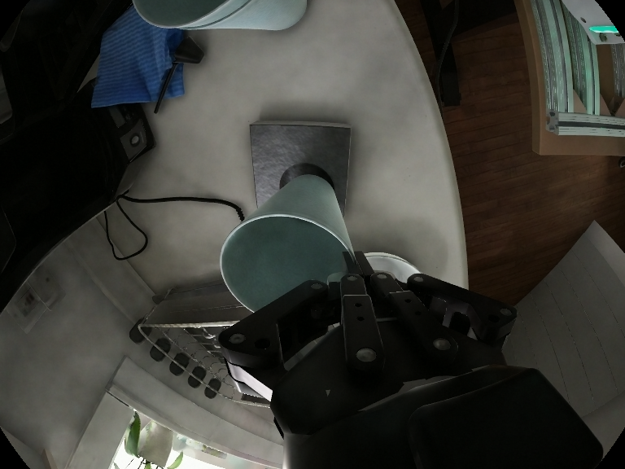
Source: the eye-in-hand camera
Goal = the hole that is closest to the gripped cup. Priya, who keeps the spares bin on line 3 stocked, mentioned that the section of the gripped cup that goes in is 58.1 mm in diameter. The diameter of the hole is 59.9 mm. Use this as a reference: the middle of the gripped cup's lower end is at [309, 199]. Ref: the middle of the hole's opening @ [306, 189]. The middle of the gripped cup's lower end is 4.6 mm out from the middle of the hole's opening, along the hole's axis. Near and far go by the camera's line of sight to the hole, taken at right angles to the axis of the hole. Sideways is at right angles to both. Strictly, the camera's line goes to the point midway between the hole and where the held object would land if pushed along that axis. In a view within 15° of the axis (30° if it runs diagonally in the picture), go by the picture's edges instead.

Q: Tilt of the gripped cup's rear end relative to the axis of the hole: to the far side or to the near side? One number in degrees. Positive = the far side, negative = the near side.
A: -7
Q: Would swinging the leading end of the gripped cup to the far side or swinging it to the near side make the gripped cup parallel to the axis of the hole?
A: Near side
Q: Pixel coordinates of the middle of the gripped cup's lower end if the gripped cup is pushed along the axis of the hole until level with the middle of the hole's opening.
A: [310, 197]
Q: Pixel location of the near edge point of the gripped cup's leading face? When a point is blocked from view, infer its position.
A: [320, 176]
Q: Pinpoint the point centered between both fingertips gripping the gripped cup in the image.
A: [351, 264]
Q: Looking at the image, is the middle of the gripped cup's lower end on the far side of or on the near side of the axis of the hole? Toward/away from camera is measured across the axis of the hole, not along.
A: Far side
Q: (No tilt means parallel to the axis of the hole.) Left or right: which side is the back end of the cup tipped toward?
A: Right
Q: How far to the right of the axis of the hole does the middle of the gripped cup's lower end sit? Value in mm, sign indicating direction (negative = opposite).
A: 7.2
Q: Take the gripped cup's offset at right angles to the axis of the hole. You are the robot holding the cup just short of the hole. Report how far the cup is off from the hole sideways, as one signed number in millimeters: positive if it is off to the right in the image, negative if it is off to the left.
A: +7.2 mm
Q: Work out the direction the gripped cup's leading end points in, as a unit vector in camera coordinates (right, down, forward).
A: [0.10, -0.50, 0.86]
